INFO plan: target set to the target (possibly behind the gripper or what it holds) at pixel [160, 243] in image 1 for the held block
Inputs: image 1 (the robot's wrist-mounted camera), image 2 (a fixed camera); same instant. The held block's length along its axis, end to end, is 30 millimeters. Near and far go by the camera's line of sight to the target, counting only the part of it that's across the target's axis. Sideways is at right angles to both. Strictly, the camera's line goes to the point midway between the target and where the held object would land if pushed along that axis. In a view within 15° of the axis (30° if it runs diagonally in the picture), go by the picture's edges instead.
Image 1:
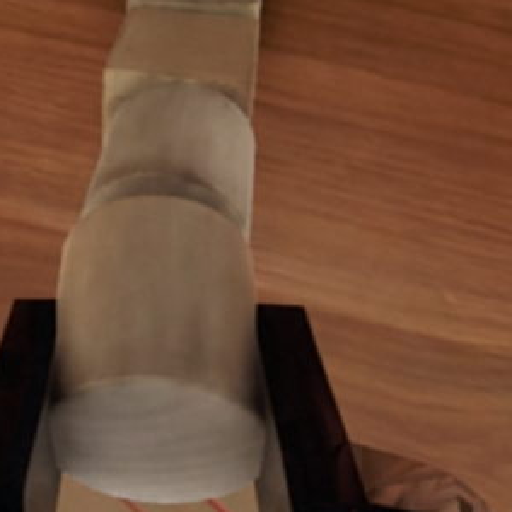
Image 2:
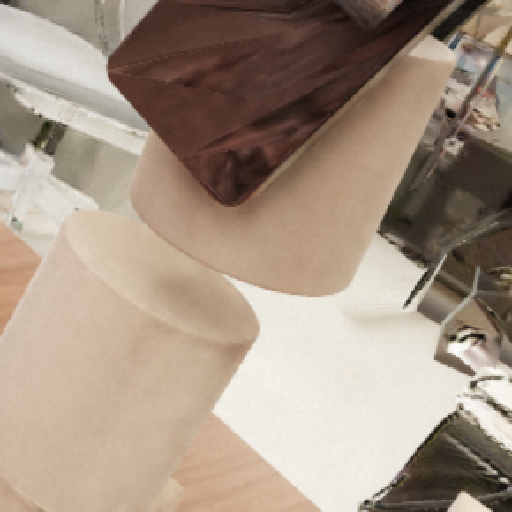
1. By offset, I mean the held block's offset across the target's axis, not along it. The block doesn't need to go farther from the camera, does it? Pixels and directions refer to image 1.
Yes, it does.

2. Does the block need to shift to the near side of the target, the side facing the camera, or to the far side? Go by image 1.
far

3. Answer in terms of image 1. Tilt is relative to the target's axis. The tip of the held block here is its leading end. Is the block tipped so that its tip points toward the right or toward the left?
Its tip points toward the left.

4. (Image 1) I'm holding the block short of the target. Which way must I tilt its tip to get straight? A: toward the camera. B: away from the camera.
B

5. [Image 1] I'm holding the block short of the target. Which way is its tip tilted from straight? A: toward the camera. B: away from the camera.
A
